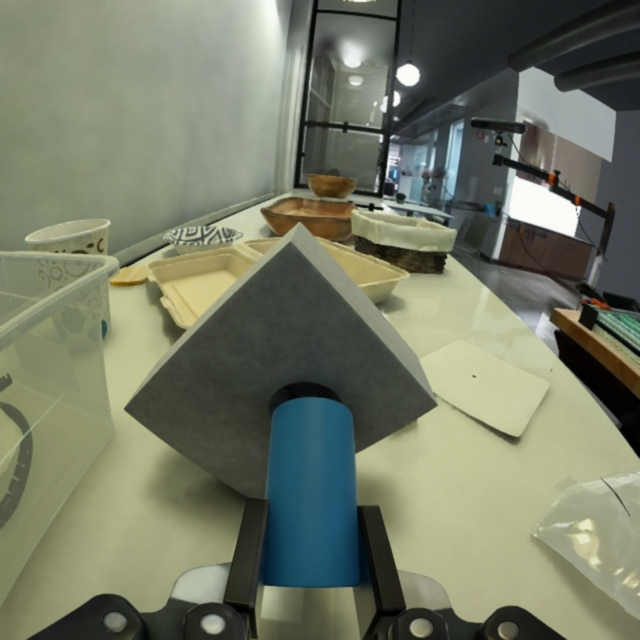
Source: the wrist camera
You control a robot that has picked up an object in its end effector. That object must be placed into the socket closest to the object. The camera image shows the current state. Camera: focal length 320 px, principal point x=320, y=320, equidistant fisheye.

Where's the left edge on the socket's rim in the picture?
x=268, y=408

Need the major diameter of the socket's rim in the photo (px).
76 px

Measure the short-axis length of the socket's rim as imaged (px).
55 px

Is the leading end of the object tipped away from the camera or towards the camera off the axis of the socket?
Towards

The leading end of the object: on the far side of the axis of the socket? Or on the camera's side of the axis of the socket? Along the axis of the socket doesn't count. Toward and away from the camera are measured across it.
Camera's side

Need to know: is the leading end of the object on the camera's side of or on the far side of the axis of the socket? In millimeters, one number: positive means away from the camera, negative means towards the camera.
-6

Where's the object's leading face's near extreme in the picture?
x=314, y=396

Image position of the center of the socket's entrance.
x=305, y=411

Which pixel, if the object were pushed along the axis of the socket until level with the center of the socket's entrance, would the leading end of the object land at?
x=313, y=401

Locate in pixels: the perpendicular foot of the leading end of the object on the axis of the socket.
x=304, y=429

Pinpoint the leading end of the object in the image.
x=312, y=418

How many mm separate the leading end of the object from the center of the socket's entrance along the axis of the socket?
10 mm

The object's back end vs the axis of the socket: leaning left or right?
Right

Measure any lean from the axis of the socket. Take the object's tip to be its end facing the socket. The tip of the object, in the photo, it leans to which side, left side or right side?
left

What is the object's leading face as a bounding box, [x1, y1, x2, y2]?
[272, 396, 352, 436]

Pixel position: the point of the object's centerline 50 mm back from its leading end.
x=311, y=559

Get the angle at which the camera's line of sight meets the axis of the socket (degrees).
43°

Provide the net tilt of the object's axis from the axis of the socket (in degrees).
16°
